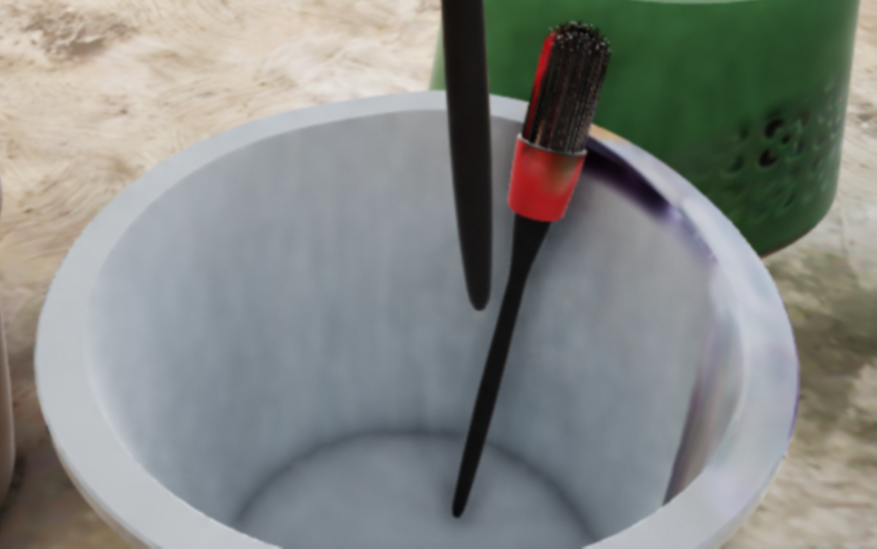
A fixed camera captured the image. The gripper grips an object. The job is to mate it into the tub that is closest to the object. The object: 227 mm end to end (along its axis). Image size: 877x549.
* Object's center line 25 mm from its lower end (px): (475, 234)

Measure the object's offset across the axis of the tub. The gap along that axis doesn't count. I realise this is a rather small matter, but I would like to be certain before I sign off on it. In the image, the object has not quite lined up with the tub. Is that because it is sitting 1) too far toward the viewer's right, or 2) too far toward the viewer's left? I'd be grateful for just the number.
1

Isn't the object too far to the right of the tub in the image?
Yes
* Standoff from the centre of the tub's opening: 17.5 mm
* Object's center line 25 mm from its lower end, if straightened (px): (484, 236)
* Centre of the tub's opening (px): (419, 300)
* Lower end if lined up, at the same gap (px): (420, 256)
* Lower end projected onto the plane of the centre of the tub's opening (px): (476, 350)

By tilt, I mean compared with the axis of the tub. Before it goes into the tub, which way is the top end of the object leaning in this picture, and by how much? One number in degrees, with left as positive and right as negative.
5°

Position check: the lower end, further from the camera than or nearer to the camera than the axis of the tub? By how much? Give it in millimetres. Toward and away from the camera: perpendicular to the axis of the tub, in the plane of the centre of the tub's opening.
21.0 mm nearer

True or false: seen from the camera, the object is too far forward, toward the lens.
True
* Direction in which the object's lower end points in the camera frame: [0.09, 0.81, 0.58]

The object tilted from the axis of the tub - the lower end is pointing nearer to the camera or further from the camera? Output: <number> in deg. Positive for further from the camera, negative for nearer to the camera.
-3

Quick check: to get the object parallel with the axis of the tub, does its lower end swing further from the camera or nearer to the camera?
Further
